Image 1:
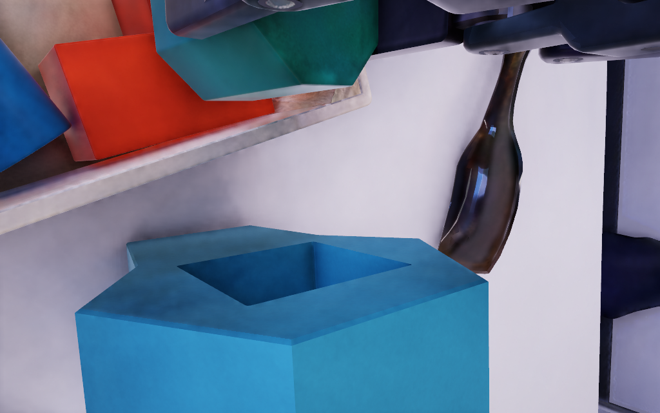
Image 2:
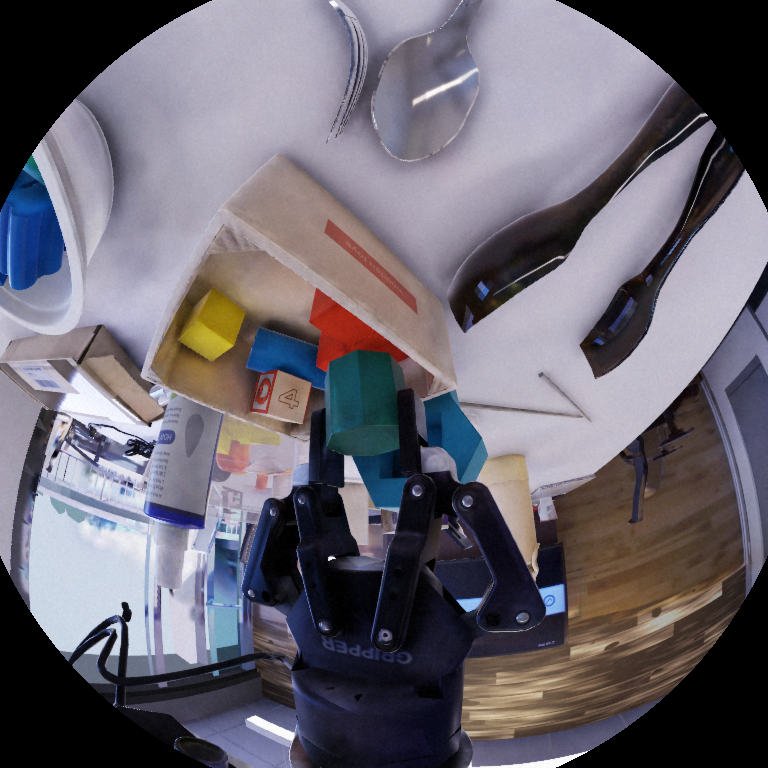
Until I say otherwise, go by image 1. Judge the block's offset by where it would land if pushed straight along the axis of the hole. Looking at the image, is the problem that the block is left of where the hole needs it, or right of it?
It's left of it.
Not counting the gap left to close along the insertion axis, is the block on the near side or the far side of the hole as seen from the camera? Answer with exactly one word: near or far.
far
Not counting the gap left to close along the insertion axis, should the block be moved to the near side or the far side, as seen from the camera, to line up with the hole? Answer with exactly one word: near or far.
near
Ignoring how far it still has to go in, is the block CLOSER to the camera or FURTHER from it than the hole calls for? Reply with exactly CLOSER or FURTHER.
FURTHER
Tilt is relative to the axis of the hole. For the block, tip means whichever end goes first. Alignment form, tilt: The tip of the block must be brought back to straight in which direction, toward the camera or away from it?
The tip must be brought back 3° toward the camera.
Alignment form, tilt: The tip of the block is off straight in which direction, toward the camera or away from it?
The tip is off straight by 3° away from the camera.
